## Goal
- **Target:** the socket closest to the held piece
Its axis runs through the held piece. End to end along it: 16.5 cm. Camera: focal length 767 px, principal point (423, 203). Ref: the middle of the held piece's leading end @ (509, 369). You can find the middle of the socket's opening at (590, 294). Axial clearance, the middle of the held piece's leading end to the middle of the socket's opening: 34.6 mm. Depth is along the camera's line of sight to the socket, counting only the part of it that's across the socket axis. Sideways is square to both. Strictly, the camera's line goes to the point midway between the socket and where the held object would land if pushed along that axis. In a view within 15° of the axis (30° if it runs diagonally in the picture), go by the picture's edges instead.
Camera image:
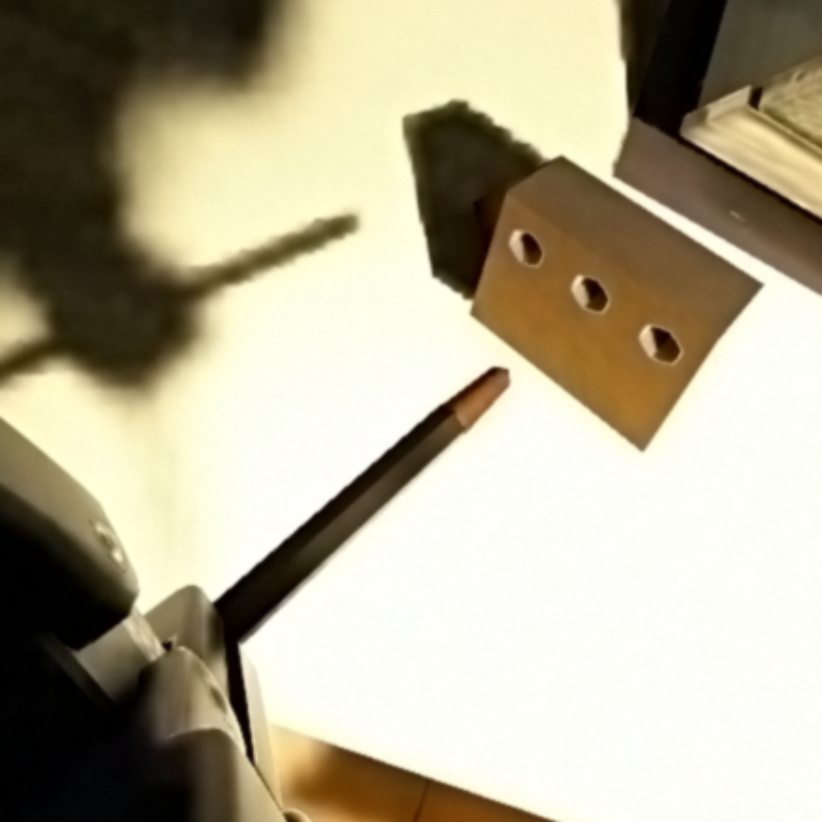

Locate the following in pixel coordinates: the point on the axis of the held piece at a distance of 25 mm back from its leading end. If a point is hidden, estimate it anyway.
(426, 444)
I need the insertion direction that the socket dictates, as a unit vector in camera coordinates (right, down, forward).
[0.67, -0.42, 0.61]
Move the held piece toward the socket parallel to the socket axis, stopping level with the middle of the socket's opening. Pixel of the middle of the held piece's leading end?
(599, 286)
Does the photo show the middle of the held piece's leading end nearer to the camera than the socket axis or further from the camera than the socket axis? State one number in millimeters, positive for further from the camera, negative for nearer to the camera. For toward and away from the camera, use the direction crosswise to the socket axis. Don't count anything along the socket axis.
-4
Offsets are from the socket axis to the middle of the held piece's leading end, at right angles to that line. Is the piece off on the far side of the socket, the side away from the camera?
No
